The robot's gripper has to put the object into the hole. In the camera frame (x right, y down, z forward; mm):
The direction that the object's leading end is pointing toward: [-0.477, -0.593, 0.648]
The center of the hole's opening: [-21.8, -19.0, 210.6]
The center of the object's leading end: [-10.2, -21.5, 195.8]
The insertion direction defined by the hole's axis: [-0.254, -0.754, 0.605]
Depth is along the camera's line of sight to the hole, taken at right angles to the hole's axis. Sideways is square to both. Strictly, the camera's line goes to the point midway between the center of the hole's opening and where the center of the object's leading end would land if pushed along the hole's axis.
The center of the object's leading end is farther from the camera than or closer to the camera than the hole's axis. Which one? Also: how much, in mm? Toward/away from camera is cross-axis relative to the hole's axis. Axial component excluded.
Closer, 11.7 mm
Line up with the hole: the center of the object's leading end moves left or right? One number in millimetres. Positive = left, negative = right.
11.1
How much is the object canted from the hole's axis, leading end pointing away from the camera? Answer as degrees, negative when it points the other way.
6
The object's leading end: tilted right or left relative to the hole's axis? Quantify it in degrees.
Left, 15°
